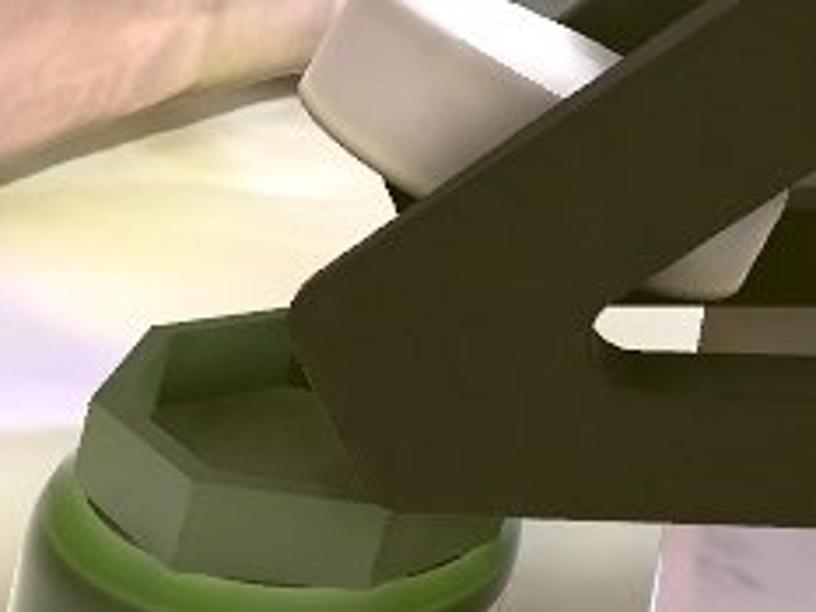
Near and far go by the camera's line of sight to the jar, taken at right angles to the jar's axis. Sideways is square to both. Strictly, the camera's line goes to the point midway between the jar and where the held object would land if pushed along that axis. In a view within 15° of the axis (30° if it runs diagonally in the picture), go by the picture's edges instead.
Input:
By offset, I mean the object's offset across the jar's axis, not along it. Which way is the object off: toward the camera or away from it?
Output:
Away from the camera, 4 mm.
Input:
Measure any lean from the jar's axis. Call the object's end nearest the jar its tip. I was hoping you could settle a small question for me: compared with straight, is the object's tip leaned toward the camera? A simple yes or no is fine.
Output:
Yes
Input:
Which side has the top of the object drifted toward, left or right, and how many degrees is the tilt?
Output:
Right, 10°
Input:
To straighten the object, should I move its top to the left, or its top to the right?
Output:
Top to the left
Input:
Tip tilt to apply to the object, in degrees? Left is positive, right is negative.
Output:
-10°
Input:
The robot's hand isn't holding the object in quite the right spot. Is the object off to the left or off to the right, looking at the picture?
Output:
It's off to the right.
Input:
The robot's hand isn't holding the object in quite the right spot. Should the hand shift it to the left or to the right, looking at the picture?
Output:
It should shift it to the left.
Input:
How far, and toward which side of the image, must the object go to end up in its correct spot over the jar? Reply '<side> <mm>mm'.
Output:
left 8mm
